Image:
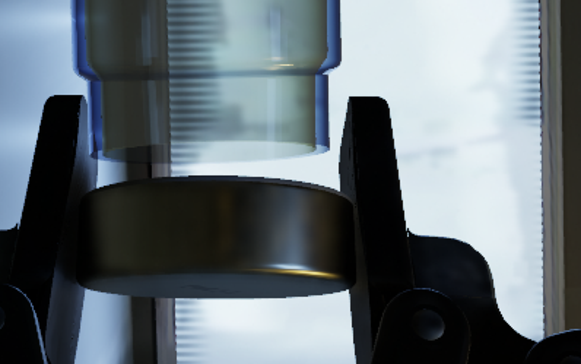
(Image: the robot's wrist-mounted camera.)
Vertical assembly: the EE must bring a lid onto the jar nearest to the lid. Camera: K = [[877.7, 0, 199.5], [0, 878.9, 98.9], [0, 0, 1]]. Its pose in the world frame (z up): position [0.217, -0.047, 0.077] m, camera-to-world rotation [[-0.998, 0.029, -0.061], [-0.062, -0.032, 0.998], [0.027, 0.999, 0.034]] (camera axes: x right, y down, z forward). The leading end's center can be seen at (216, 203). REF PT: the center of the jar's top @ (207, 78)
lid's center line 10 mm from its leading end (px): (215, 265)
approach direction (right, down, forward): [-0.03, -1.00, -0.03]
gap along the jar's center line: 20.8 mm
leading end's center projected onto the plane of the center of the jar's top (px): (212, 77)
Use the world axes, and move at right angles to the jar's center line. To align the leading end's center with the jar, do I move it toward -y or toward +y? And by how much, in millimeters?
Can't tell exactly from this view: somewhere between 3.0 mm -y and 12.0 mm +y. I'd look again from closer, or from another side.
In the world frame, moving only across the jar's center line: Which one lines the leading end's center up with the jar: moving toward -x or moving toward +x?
+x
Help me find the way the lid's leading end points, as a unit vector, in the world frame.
[-0.05, 0.33, -0.94]
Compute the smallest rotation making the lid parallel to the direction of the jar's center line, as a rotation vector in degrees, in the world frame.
[-19, -3, 0]
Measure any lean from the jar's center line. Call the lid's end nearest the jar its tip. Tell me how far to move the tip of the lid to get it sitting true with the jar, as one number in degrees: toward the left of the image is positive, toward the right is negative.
2°
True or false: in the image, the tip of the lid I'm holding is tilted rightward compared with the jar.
True
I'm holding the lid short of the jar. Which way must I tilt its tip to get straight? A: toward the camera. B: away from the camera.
A
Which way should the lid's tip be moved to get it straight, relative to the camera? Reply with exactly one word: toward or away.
toward
